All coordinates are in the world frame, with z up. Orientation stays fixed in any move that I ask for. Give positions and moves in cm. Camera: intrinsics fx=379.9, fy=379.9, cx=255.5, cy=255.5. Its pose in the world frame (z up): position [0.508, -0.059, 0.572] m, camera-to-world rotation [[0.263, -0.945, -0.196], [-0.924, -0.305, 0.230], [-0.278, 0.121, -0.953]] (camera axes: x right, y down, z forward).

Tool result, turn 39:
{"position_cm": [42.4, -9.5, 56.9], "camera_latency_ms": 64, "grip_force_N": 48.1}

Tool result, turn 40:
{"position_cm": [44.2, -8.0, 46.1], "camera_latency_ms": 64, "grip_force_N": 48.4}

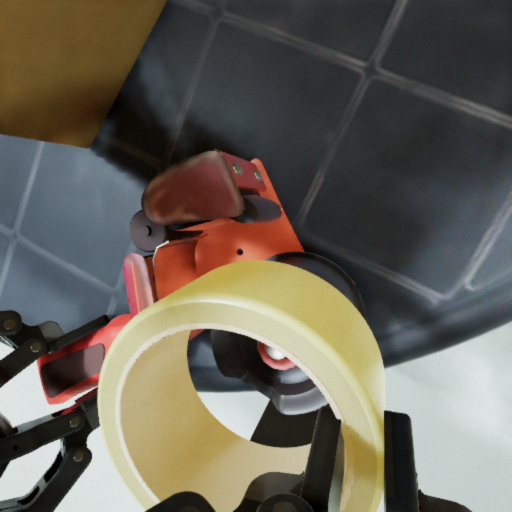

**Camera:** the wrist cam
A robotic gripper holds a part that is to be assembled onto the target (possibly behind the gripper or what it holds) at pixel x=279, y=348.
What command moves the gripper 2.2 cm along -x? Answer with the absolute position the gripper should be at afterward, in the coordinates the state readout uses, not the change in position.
[42.0, -8.0, 46.1]

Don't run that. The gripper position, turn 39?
[42.4, -9.5, 56.9]

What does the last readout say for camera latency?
64 ms

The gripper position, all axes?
[44.2, -8.0, 46.1]
